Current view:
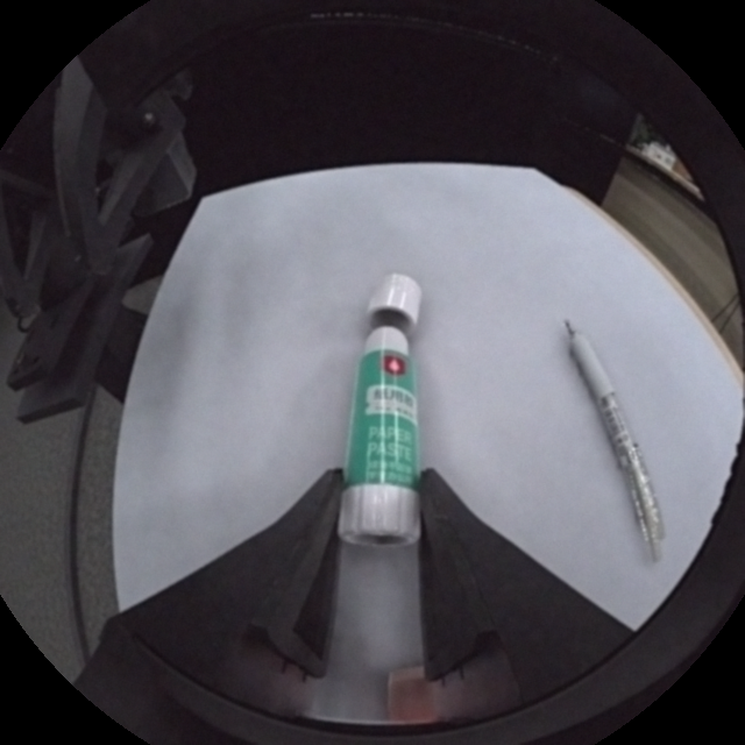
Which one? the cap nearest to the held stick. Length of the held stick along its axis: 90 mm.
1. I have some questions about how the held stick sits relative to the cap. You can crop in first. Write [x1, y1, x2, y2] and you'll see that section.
[270, 250, 500, 480]
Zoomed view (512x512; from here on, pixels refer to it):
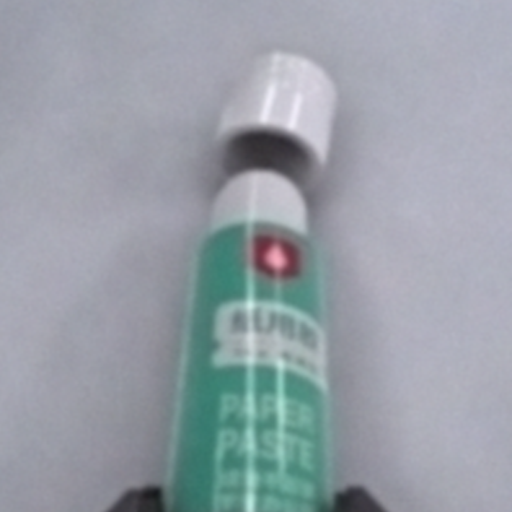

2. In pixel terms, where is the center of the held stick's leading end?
(259, 202)

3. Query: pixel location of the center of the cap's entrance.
(266, 164)

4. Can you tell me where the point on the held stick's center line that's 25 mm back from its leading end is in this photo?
(256, 290)

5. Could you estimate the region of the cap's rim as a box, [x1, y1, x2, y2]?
[221, 130, 313, 195]

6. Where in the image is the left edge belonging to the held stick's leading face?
(219, 196)

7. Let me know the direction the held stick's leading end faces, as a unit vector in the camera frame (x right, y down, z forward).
[0.06, -0.73, 0.68]

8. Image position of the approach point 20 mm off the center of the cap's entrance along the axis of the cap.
(249, 235)

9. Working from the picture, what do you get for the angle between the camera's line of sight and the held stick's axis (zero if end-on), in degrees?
41°

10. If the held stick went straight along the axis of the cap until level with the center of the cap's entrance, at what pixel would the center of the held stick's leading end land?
(268, 168)

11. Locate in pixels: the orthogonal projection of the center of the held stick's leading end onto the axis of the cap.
(258, 199)

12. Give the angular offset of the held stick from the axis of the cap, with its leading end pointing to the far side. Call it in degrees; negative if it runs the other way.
11

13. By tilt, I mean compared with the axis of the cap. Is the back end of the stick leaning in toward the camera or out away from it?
toward

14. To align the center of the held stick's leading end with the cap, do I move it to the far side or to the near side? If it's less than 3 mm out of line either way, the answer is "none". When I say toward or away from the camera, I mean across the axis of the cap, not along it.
none

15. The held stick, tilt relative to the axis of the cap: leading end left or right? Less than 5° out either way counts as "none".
Left

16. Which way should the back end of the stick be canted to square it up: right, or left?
It should be canted left.
